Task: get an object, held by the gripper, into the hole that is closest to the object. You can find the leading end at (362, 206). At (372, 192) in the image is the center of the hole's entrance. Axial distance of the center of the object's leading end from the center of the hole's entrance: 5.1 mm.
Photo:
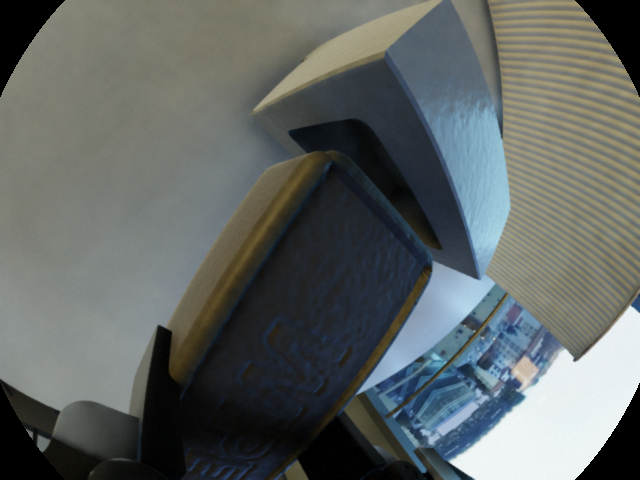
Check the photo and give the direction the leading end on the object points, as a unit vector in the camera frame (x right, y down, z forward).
[0.54, -0.83, 0.13]
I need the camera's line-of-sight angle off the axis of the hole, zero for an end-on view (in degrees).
68.5°
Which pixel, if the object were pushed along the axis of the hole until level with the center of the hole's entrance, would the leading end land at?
(372, 192)
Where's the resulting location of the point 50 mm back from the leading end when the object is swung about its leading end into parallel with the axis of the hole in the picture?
(261, 353)
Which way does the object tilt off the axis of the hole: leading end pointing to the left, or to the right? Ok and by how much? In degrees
Left, 1.4°
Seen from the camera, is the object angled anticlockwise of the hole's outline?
Yes
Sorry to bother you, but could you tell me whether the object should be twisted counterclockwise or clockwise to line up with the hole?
Clockwise
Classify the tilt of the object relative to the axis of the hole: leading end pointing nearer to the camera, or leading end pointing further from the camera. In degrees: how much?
Further, 2.2°
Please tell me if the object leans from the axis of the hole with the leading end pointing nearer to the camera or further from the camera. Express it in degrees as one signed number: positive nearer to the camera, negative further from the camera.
-2.2
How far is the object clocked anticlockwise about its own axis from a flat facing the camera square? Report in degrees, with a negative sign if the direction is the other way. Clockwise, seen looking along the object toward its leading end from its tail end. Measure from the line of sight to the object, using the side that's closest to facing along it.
-34.2
